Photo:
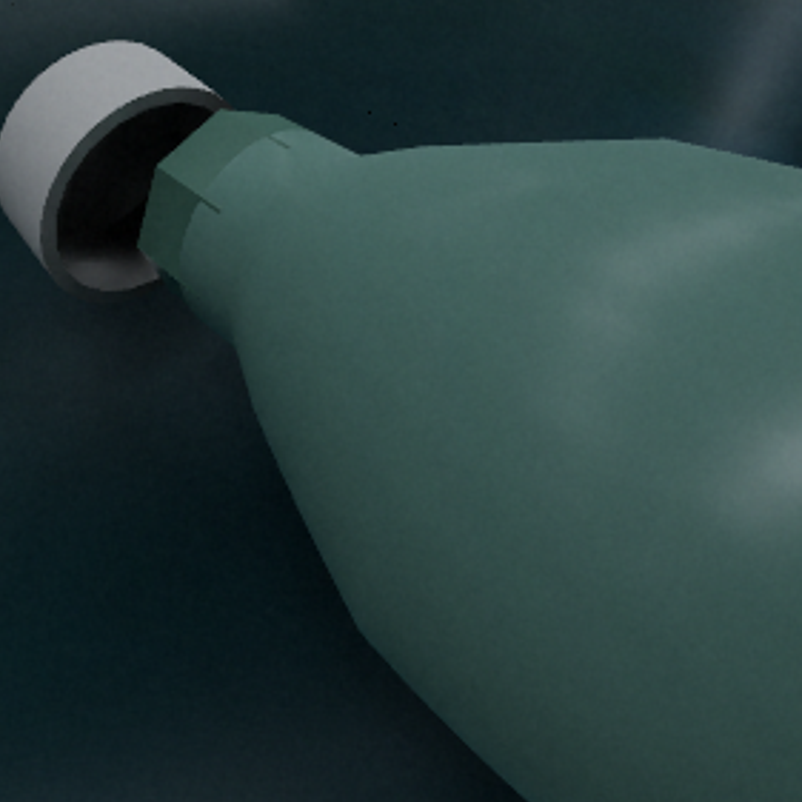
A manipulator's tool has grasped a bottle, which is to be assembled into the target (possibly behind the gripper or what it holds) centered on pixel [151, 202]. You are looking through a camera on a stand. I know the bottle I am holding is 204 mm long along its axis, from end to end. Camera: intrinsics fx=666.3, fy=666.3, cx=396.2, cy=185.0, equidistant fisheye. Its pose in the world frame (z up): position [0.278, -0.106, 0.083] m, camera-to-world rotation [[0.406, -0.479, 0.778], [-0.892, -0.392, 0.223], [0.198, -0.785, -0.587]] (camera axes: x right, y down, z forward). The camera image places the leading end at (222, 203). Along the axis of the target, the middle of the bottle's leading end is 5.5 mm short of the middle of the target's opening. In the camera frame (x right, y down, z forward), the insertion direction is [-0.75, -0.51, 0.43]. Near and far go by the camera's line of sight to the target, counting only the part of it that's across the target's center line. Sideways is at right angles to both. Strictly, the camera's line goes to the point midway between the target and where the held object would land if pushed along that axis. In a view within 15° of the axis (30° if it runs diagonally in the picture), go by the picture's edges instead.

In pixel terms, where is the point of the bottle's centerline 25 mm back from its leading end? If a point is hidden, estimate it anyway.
(382, 306)
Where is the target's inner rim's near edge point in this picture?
(90, 148)
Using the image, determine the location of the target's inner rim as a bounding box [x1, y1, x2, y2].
[57, 102, 235, 290]
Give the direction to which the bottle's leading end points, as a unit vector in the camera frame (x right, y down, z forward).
[-0.78, -0.41, 0.48]
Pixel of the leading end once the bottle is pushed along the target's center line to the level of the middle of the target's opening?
(196, 179)
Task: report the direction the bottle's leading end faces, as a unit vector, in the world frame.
[0.25, 0.96, -0.12]
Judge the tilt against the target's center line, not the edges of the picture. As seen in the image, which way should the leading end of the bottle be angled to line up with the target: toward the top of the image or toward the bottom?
top
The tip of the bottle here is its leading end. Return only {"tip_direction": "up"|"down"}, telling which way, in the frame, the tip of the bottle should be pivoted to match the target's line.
{"tip_direction": "up"}
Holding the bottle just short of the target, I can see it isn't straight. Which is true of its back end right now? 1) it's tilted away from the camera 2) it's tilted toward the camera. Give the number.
2
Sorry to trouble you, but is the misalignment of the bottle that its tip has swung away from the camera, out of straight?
Yes
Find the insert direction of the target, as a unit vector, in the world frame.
[0.27, 0.96, 0.00]
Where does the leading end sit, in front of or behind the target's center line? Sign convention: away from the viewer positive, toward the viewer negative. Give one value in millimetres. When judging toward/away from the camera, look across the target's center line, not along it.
3.6
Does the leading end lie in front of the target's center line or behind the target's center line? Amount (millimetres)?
3.6 mm behind
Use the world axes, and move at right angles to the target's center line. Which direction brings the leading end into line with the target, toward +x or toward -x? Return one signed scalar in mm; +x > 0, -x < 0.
-6.5
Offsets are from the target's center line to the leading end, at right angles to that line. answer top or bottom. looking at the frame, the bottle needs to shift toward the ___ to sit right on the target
bottom
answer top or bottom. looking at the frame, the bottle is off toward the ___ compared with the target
top
